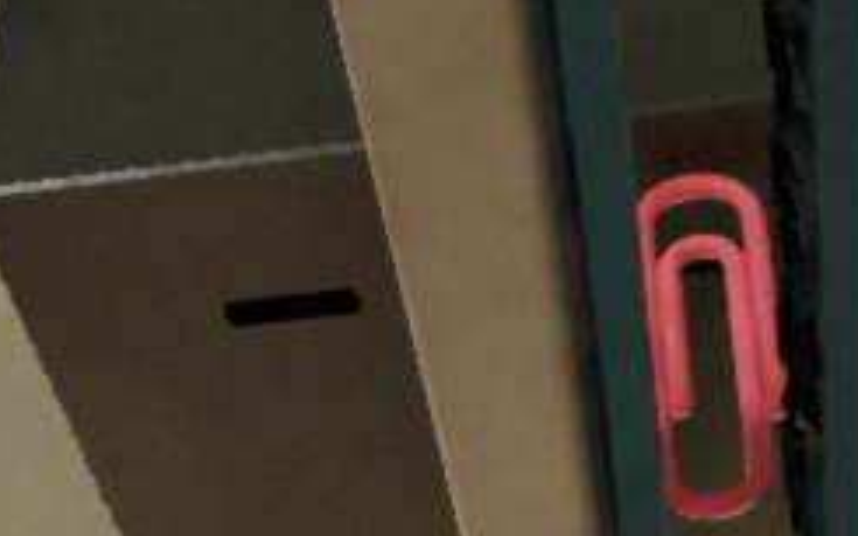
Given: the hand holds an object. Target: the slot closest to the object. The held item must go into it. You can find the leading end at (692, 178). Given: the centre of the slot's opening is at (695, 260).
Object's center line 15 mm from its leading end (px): (709, 337)
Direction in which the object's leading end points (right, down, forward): [-0.03, -0.74, 0.67]
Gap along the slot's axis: 0.7 mm
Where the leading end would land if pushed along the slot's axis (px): (691, 170)
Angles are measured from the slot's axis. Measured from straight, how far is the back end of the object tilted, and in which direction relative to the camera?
4°, toward the camera
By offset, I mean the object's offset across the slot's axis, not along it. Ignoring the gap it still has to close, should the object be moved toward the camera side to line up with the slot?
No
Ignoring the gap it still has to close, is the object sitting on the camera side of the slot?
Yes
